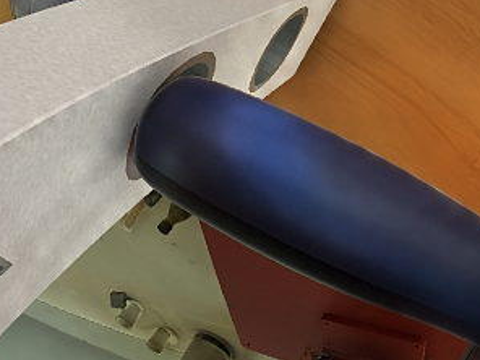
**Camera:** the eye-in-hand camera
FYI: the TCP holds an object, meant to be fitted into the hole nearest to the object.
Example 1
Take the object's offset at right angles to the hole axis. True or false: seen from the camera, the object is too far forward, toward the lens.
True
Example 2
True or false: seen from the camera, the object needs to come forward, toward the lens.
False
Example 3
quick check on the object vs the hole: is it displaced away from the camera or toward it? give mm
toward the camera, 18 mm
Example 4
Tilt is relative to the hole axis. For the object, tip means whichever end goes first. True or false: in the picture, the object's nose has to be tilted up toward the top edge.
True
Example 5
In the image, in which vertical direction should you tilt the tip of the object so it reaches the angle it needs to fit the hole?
Up
